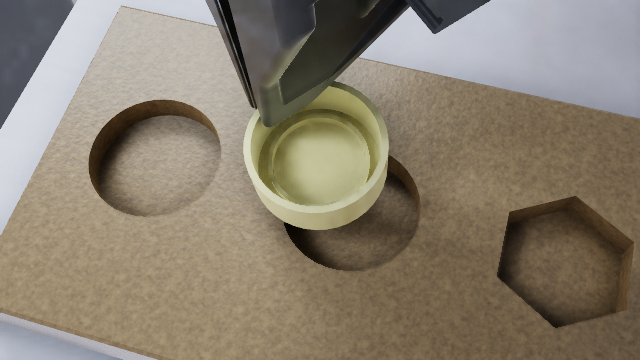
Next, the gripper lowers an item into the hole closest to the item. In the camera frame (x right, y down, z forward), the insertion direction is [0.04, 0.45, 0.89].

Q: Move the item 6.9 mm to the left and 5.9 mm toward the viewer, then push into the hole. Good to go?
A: Not yet. That move goes the wrong way. Tilt the item's tail end 6° away from the viewer, pivoting on its bottom. Move the item 6.9 mm to the right and 5.9 mm toward the viewer. Then guide it straight in.
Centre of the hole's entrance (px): (350, 205)
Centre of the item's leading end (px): (319, 166)
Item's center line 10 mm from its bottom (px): (316, 149)
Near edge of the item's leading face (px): (321, 231)
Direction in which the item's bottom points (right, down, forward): [0.07, 0.35, 0.93]
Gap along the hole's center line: 9.0 mm
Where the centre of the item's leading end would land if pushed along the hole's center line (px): (321, 183)
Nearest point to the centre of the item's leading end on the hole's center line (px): (350, 188)
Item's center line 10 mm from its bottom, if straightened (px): (317, 145)
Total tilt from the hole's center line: 6°
